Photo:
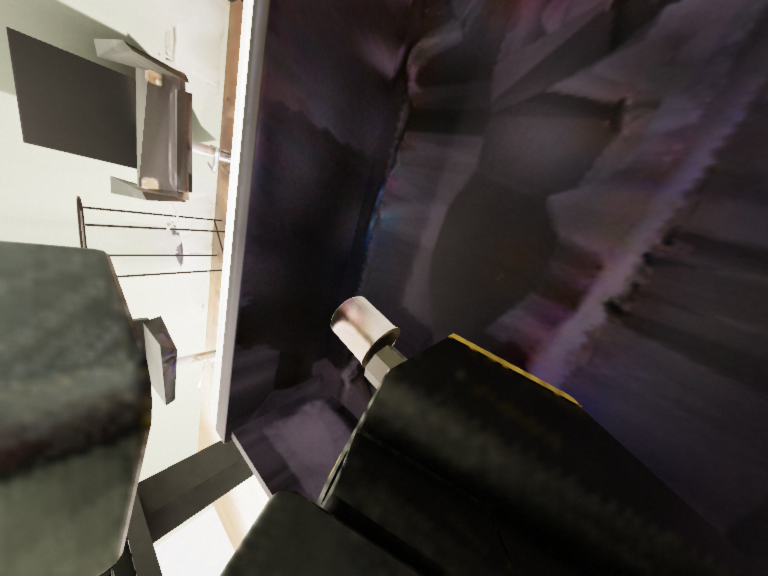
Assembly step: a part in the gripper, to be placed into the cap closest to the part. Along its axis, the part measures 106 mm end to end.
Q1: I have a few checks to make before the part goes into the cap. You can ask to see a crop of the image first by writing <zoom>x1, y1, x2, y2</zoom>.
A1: <zoom>330, 310, 430, 410</zoom>
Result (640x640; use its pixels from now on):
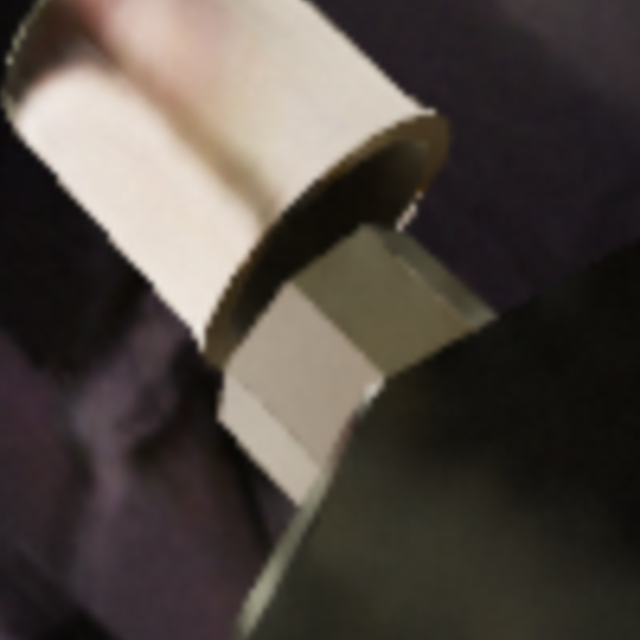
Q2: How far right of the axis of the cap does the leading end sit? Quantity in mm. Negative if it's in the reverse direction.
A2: -4.7
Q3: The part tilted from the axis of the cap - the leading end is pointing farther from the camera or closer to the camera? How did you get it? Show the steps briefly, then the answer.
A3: Leading end at [313, 322]
10 mm back along its center line: [418, 426]
If it were straight, that would be at [416, 432]
The difference has a component of 2.5 px closer to the camera
At about 3.03 px/mm, that's 2.5 / 3.03 = 0.8 mm
Its back end leans asin(0.8 / 10) = 5° that way, so its leading end points farther from the camera
Answer: farther
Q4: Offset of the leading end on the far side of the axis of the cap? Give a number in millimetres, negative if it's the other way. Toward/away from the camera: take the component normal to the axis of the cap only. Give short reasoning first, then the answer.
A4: Leading end at [313, 322], cap at [332, 241]
Gap along the axis ≈ 3.5 mm
Pushed straight in, it lands at [278, 285]
Its miss has a component of 7.4 px closer to the camera
Scale that way ≈ 4.4 px/mm
Offset = 7.4 / 4.4 = 1.7 mm
Answer: -1.7
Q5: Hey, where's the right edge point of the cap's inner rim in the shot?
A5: [426, 145]
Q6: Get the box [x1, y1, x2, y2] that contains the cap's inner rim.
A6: [230, 138, 427, 342]
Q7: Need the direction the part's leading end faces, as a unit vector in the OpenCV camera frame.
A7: [-0.68, -0.52, 0.51]
